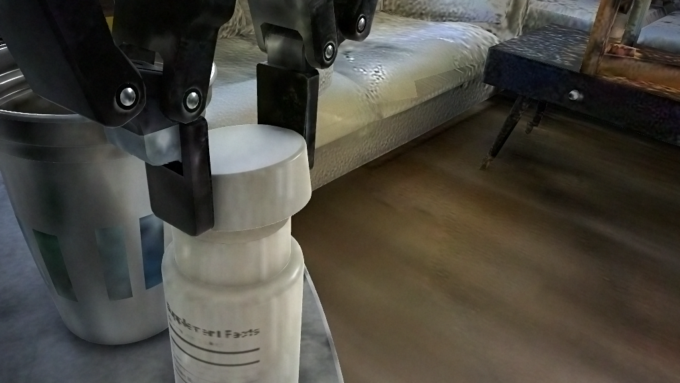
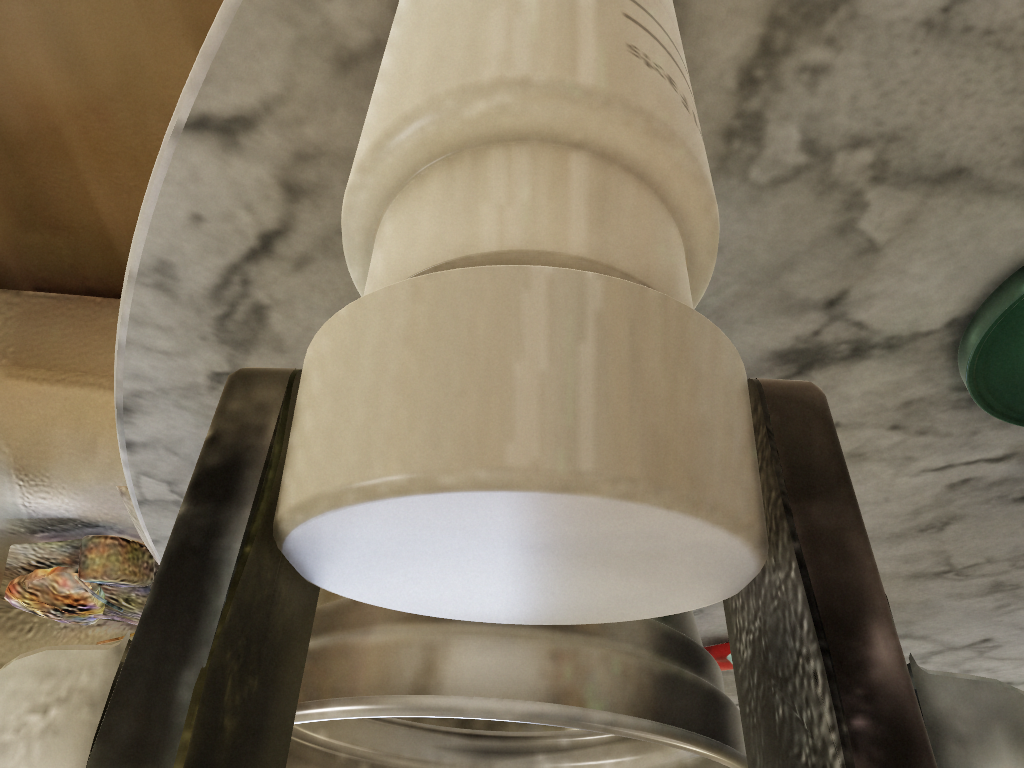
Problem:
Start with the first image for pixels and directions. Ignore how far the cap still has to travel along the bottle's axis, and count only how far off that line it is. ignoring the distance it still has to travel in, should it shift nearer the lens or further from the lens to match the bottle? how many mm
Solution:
further from the lens, 4 mm
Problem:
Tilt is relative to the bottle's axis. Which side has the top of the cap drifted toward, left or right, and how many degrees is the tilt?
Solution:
Left, 7°
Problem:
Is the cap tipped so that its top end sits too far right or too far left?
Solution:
left
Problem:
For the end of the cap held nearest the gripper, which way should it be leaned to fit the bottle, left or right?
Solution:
right
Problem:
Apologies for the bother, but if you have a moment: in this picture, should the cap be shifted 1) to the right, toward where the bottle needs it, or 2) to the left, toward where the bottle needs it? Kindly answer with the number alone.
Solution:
2
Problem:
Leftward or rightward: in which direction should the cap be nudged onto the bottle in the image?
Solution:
Leftward
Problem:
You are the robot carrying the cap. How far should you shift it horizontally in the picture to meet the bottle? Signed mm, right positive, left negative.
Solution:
-4 mm
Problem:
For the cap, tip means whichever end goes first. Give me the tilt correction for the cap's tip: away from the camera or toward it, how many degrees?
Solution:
Away from the camera, 7°
